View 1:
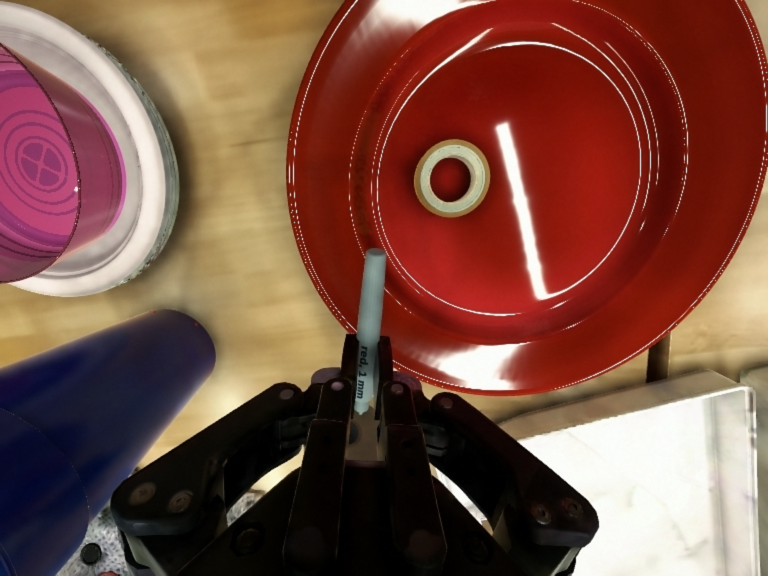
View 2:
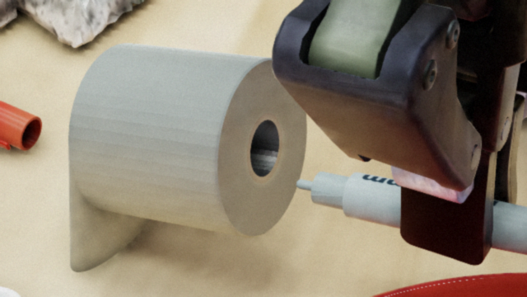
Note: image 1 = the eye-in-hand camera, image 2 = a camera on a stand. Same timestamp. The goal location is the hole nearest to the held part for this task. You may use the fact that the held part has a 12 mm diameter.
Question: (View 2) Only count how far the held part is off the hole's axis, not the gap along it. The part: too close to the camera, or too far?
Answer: Too close
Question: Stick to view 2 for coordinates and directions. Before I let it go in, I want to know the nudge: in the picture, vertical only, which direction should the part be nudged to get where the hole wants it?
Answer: Up
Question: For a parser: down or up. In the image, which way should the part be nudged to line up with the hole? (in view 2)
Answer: up
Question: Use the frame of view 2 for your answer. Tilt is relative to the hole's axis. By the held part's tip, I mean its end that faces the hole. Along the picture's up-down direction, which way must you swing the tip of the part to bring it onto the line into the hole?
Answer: Downward
